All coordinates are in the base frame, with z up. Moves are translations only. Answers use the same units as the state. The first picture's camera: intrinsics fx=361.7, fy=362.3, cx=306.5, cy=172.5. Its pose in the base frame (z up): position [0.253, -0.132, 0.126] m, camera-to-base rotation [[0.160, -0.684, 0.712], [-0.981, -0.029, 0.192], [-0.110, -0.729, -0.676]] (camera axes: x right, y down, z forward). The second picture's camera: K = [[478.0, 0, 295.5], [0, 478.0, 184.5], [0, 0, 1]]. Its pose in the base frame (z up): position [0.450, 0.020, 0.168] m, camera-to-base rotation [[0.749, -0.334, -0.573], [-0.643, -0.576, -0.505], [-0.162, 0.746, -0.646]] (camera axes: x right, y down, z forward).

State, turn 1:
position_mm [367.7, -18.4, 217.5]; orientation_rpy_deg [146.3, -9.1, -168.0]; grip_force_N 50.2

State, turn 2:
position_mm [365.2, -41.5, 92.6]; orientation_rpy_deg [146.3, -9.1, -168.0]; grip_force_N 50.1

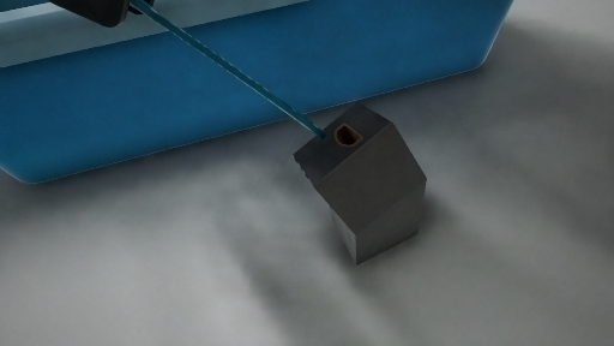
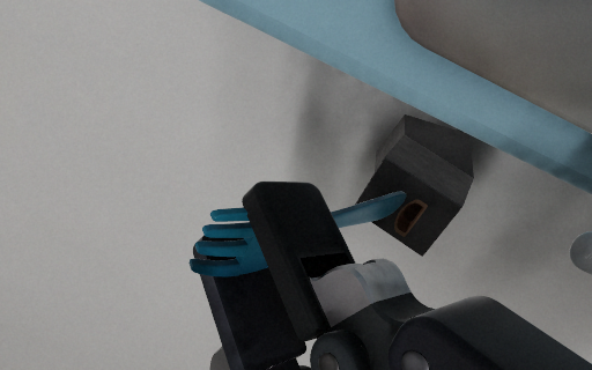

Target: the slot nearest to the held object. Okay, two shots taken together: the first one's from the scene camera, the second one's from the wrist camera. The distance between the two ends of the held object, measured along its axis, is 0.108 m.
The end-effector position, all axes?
[365.2, -41.5, 92.6]
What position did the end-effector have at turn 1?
[367.7, -18.4, 217.5]
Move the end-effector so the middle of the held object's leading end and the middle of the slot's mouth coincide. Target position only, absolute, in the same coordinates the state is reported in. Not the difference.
[363.3, -50.1, 94.3]
